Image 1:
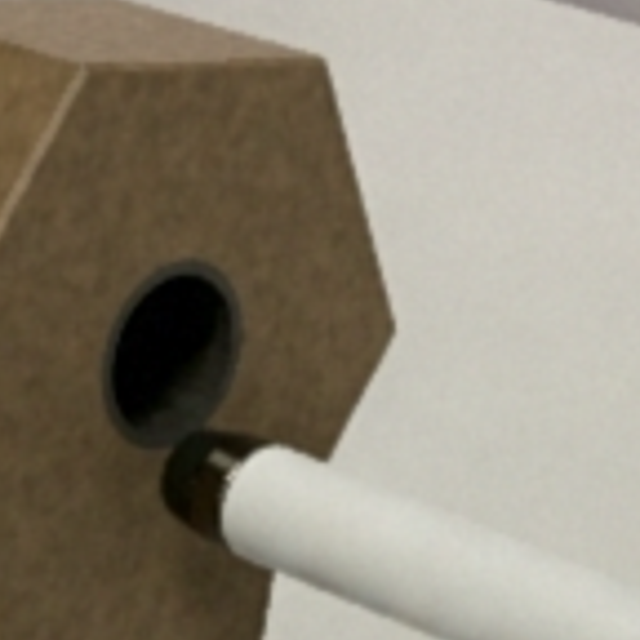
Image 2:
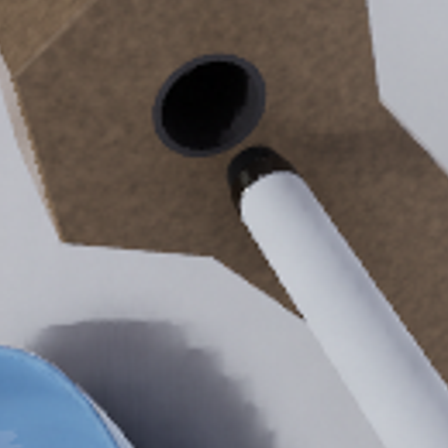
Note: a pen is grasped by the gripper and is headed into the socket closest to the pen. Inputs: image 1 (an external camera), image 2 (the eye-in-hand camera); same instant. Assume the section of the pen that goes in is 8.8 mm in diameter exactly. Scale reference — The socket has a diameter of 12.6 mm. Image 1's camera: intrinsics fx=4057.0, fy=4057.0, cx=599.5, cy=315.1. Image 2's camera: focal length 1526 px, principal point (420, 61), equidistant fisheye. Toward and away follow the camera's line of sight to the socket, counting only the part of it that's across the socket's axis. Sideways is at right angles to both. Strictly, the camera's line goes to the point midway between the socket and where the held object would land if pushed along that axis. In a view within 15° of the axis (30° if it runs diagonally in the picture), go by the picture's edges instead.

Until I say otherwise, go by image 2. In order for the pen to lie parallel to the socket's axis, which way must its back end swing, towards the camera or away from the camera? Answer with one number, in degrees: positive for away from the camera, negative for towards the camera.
-1.1

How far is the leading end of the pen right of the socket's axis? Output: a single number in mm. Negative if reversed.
0

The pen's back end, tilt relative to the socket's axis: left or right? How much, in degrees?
Left, 0.7°

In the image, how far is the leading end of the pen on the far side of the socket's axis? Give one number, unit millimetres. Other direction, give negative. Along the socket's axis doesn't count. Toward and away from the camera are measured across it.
8

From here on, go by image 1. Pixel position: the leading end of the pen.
(177, 466)

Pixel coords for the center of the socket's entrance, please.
(173, 355)

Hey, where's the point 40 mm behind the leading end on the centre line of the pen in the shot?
(582, 634)

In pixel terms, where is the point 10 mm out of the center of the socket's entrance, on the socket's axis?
(269, 389)

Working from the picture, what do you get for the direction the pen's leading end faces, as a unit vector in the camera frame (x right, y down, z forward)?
[-0.76, -0.27, 0.60]

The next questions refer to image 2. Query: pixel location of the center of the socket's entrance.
(210, 106)

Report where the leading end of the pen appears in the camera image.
(247, 160)

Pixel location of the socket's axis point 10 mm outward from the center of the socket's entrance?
(238, 148)

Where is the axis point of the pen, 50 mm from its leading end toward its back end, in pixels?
(424, 428)

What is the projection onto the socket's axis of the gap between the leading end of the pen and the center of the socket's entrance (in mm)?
3 mm

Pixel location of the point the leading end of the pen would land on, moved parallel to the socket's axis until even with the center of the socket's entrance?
(238, 146)

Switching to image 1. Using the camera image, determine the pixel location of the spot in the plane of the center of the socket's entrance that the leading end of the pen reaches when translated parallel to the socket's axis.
(146, 454)
